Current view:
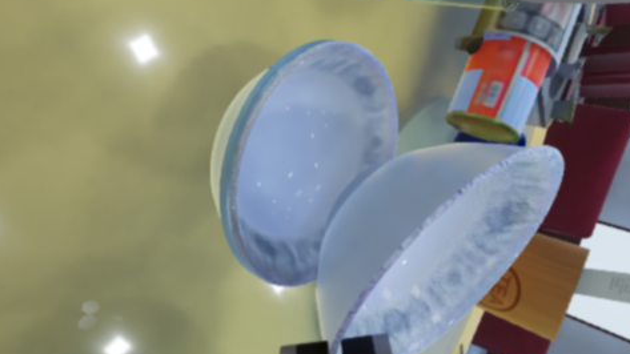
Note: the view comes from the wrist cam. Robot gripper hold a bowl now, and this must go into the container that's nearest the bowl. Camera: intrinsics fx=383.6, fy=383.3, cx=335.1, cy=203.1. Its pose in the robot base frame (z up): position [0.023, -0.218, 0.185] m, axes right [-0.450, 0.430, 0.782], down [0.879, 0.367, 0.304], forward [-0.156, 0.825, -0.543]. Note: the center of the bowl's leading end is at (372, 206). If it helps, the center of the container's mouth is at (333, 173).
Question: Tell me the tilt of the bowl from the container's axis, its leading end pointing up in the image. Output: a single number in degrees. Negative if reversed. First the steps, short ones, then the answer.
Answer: Leading end at (372, 206)
30 mm back along its center line: (420, 251)
If it were straight, that would be at (435, 229)
The difference has a component of 25.1 px down in the image
At about 2.53 px/mm, that's 25.1 / 2.53 = 9.9 mm
Its back end leans asin(9.9 / 30) = 19° that way, so its leading end points up in the image
=> +19

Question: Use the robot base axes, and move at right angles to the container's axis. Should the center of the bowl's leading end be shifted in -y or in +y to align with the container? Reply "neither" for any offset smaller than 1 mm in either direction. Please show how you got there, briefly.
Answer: Move down in the image ≈ -8.4 mm, along [0.97, 0.24, 0.00]
Move away from the camera ≈ -2.7 mm, along [-0.24, 0.97, 0.00]
y: -8.4 × 0.24 + -2.7 × 0.97 = -4.6 mm
=> -y

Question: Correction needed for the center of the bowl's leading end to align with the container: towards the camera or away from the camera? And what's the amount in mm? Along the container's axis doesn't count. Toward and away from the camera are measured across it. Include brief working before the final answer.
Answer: Leading end at (372, 206), container at (333, 173)
Gap along the axis ≈ 23.3 mm
Pushed straight in, it lands at (330, 191)
Its miss has a component of 3.2 px away from the camera
Scale that way ≈ 1.21 px/mm
Offset = 3.2 / 1.21 = 2.6 mm
=> towards, 2.6 mm

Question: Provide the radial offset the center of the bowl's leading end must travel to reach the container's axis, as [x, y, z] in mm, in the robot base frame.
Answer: [-7.5, -4.6, 0.0]

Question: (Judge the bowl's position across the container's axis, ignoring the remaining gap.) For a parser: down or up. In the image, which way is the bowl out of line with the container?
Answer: down

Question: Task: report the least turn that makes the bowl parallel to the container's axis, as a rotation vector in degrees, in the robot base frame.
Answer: [0, -20, 0]

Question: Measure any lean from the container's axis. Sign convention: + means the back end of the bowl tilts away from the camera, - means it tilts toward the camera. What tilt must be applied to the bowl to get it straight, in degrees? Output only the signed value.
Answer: +5

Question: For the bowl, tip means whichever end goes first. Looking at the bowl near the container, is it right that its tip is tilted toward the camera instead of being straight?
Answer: No

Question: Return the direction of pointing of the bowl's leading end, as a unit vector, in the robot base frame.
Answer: [-0.34, 0.00, -0.94]

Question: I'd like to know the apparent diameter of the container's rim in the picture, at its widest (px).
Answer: 243 px

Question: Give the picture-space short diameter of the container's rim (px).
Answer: 144 px

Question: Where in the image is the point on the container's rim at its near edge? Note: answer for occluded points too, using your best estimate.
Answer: (247, 139)

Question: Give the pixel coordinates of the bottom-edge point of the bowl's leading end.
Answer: (340, 250)

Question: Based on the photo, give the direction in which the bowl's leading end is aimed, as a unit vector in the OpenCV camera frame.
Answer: [-0.58, -0.59, 0.56]

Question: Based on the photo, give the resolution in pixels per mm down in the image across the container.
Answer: 2.2
